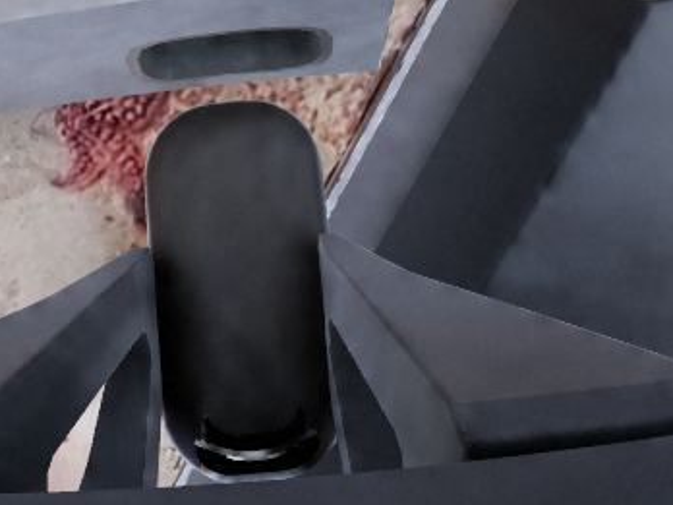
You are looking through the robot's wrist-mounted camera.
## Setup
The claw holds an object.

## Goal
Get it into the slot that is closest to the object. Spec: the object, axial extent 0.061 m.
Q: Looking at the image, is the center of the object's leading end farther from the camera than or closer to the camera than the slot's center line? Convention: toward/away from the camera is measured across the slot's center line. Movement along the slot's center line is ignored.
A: Farther

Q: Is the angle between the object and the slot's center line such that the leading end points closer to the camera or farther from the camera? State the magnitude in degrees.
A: Closer, 2°

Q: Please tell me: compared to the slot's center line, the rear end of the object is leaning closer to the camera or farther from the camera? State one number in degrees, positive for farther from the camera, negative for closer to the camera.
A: +2
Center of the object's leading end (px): (227, 106)
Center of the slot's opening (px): (229, 54)
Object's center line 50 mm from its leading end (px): (255, 410)
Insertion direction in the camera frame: [-0.10, -0.98, 0.15]
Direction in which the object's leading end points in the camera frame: [-0.10, -0.99, 0.12]
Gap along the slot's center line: 8.8 mm
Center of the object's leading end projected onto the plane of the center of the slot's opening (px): (224, 59)
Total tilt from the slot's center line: 2°
